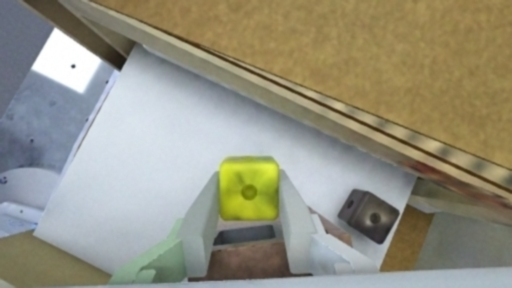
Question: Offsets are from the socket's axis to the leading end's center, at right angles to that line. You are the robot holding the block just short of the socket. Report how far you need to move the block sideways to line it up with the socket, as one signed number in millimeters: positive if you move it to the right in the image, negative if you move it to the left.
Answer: -4.2 mm
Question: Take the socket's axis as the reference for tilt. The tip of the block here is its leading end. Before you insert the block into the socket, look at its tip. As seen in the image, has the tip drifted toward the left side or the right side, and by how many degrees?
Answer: The left side, 6.4 degrees
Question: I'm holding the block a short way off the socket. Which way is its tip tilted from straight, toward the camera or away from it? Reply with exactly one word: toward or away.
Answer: away
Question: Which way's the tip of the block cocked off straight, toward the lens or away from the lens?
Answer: Away
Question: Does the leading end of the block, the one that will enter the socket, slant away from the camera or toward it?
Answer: away
